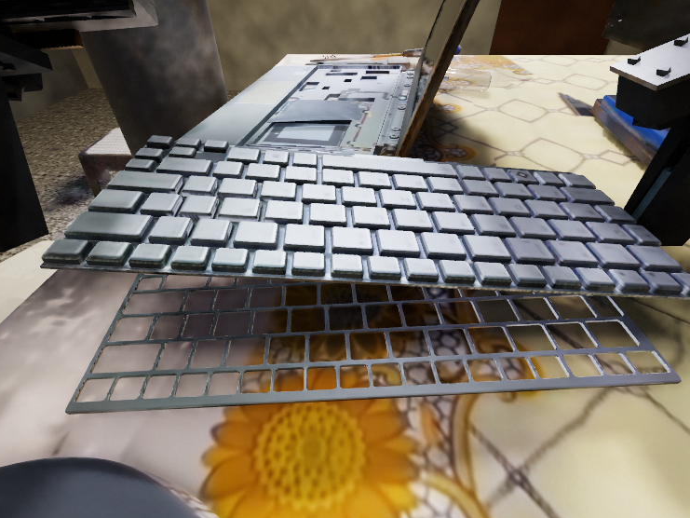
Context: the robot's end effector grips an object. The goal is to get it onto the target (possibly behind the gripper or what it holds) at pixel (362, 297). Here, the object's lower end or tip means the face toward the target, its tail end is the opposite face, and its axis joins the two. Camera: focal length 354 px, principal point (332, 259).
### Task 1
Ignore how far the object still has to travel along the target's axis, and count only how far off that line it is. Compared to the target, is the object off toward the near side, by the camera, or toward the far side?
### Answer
Toward the far side, 20.4 mm.
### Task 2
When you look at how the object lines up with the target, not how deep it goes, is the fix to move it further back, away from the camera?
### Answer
No
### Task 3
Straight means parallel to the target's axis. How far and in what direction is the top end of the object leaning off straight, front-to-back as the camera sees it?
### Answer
1.5° away from the camera
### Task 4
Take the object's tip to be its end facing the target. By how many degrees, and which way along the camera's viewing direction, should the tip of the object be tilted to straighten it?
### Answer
1.5° away from the camera
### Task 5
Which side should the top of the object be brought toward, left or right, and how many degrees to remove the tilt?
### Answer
Left, 7.3°
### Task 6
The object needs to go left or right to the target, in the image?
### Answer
Left
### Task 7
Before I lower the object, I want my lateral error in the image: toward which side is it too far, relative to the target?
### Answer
The right.
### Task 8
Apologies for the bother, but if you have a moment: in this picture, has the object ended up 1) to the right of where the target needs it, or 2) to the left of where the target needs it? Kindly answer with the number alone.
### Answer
1
